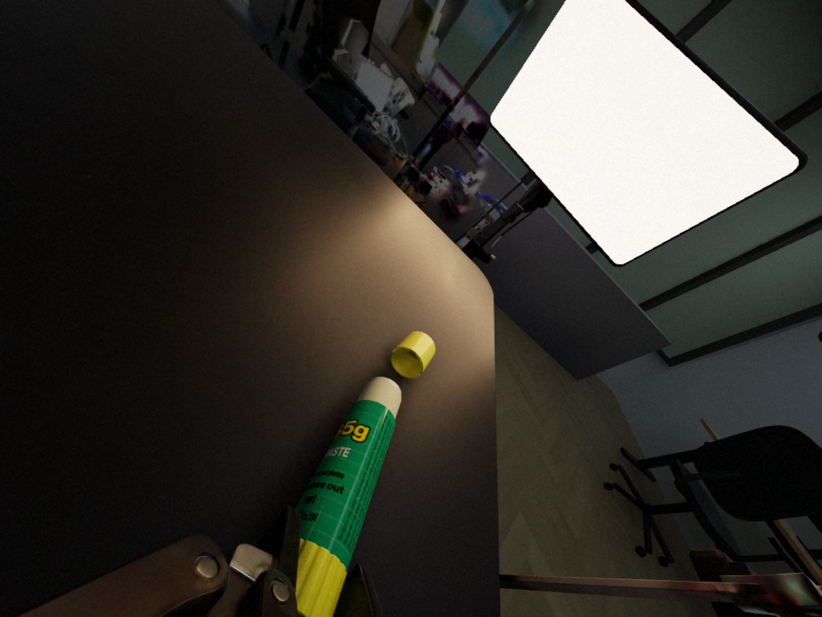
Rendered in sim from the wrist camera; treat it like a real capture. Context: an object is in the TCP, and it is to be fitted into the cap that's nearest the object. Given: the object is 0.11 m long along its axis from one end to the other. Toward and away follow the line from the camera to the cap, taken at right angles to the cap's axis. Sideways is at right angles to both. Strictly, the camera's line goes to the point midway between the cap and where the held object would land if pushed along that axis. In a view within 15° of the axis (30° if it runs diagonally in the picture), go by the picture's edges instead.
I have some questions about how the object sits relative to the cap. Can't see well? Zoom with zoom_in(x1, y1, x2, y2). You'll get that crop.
zoom_in(260, 330, 490, 560)
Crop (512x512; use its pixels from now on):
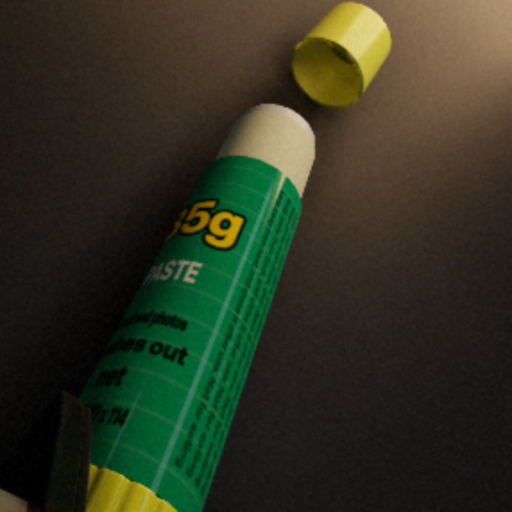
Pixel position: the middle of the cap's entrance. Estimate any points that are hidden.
(325,73)
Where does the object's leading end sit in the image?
(277,134)
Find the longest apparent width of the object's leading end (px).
78
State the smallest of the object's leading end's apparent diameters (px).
56
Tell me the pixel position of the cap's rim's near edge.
(344,51)
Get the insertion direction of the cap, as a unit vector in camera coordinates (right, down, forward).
[0.42, -0.37, 0.83]
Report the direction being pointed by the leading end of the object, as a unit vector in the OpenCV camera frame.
[0.22, -0.43, 0.88]
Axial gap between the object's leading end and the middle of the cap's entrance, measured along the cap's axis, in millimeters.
35 mm
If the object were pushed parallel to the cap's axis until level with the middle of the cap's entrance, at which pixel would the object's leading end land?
(325,74)
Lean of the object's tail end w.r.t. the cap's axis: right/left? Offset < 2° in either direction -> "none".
right
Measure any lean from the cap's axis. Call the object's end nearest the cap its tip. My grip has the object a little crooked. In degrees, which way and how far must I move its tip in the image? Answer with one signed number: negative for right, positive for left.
-12°
